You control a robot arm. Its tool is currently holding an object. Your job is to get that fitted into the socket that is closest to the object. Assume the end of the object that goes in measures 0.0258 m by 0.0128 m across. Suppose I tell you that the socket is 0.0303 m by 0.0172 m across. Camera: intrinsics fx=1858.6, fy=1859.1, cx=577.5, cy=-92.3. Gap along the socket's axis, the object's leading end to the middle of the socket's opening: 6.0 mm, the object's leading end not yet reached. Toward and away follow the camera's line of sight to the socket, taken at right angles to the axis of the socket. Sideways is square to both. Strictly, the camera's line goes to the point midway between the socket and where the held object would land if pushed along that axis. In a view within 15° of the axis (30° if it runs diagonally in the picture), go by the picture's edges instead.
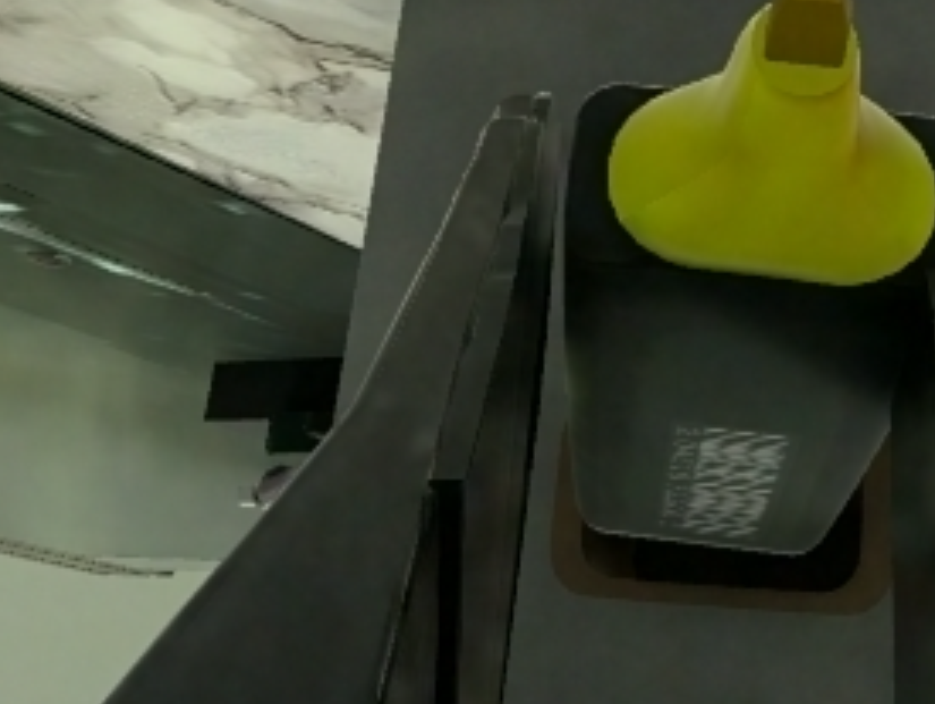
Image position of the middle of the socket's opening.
(720, 498)

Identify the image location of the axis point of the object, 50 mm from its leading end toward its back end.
(742, 310)

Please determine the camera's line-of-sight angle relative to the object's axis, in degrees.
15.9°

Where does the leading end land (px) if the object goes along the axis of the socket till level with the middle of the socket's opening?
(719, 497)

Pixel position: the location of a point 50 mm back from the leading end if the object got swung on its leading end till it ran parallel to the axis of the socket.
(498, 366)

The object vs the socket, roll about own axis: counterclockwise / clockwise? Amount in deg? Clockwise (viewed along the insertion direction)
counterclockwise, 0.9°

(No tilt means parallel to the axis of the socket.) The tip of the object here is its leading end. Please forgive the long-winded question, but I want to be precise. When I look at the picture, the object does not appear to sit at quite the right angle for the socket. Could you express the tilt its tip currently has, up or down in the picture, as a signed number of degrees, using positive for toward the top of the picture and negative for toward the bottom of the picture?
-15.3°

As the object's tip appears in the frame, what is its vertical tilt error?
Tip tilted down

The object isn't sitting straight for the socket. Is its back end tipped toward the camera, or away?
Toward

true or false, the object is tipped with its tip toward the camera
false

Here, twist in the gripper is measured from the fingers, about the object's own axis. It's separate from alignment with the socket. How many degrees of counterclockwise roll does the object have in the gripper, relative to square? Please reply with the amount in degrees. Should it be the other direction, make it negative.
-0.2

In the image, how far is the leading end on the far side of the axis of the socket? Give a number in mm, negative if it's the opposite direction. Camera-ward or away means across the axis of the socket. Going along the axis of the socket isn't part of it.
0.1
